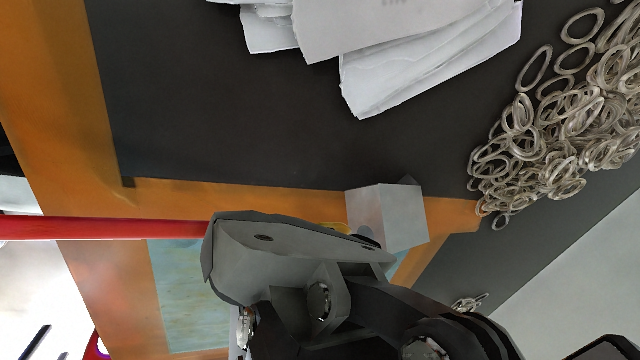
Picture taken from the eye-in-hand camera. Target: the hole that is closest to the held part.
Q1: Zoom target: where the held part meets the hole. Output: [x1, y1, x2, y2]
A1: [300, 190, 400, 290]
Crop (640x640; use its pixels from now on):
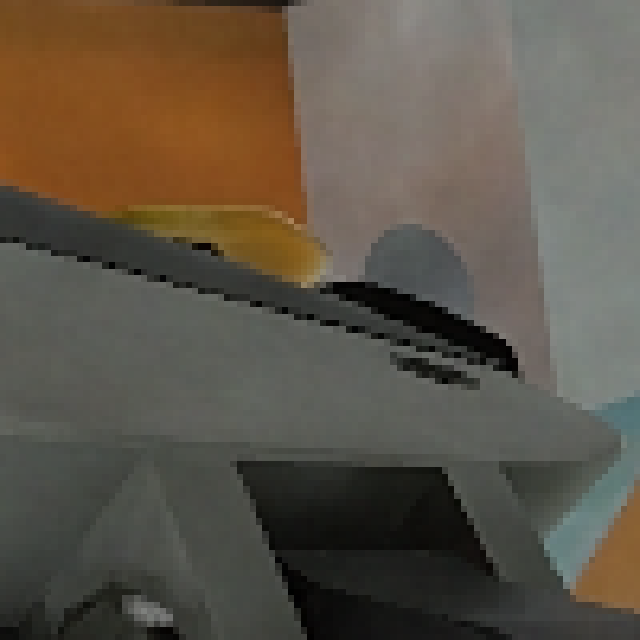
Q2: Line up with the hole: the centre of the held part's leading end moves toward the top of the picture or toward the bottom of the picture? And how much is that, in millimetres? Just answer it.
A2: down, 4.8 mm
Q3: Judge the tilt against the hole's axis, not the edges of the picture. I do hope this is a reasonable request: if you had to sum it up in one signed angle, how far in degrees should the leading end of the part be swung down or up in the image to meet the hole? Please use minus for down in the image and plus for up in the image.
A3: +6.2°
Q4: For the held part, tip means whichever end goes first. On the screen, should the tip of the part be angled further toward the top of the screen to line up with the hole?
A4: Yes
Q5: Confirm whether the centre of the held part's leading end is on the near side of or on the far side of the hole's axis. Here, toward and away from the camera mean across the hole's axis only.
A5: far side
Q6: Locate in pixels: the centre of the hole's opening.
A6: (415,293)
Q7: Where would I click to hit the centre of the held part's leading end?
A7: (331,257)
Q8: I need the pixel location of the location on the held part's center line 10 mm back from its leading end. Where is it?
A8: (261,257)
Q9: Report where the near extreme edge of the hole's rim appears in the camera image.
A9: (471,284)
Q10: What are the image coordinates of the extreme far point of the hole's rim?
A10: (363,302)
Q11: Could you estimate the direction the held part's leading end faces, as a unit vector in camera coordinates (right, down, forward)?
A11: [0.74, 0.15, 0.65]
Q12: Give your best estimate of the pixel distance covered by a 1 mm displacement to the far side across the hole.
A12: 8.1
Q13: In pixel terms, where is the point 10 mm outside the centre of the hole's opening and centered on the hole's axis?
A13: (350,306)
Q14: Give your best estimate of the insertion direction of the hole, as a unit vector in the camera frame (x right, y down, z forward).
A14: [0.74, 0.04, 0.67]
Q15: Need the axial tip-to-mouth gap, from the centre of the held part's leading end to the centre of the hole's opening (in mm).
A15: 8.2 mm
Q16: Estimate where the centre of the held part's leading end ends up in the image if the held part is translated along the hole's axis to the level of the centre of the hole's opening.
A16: (384,248)
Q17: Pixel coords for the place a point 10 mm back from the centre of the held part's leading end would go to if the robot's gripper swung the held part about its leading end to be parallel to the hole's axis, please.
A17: (261,269)
